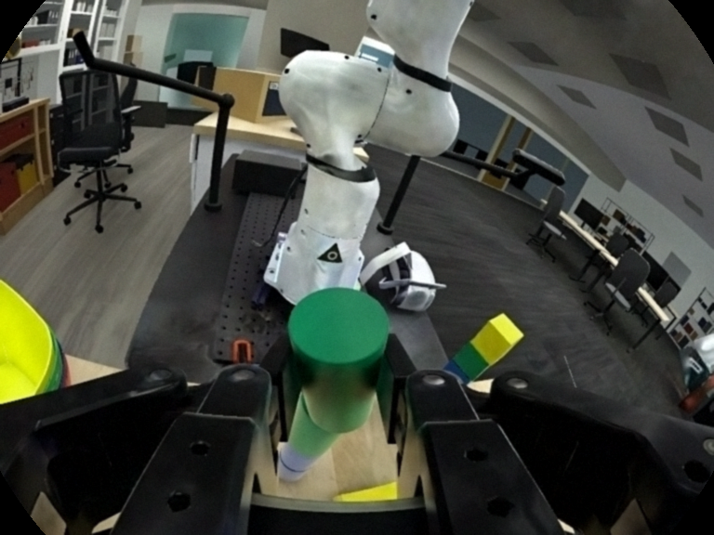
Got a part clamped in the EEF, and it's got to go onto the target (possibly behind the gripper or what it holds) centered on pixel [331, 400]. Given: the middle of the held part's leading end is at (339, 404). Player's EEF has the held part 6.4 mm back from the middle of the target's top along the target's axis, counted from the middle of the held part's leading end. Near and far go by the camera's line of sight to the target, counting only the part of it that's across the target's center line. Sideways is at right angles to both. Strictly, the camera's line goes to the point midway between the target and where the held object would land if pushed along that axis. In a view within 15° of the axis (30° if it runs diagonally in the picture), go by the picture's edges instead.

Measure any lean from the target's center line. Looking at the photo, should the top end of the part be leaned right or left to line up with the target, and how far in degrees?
Right, 13°
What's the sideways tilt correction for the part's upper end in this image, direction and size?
Right, 13°
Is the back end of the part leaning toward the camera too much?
Yes
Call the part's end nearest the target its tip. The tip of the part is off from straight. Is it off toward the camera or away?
away
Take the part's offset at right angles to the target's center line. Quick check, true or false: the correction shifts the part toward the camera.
False
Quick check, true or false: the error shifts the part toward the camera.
True
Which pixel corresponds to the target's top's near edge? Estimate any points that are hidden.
(316, 423)
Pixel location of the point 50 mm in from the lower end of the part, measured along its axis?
(338, 340)
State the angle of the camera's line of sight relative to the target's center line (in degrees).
29 deg
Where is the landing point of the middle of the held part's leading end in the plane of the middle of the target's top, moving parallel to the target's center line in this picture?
(336, 409)
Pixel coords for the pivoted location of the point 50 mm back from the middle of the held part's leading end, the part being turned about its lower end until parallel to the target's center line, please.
(380, 340)
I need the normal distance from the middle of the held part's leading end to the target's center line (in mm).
5.1 mm
